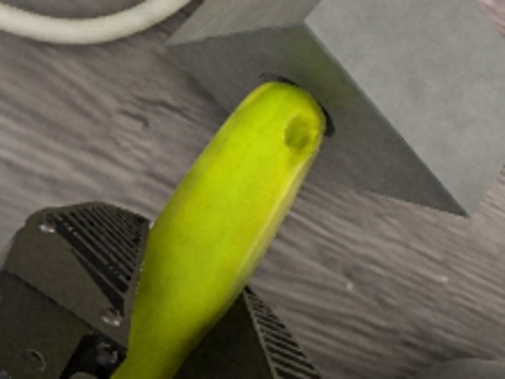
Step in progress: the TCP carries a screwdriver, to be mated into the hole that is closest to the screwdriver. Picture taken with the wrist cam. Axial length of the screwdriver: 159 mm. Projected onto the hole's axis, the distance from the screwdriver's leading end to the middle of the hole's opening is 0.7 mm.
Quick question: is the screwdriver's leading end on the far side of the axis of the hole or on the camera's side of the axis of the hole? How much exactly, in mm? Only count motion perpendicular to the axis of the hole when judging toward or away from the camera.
Camera's side, 11 mm

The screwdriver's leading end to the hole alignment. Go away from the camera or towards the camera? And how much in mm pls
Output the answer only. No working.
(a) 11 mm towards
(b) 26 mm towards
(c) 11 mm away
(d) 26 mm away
c

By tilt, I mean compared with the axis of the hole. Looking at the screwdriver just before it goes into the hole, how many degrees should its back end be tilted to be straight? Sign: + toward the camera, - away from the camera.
+2°

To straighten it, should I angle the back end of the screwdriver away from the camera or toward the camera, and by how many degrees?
Toward the camera, 2 degrees

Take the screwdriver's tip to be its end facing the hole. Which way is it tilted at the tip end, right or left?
left

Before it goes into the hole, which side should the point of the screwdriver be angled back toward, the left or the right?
It should be angled back toward the right.
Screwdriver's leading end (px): [300, 93]
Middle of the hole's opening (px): [296, 105]
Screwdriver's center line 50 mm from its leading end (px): [193, 261]
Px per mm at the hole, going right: 3.6
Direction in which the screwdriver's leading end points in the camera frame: [0.54, -0.79, 0.31]
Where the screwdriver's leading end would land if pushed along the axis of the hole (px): [302, 91]
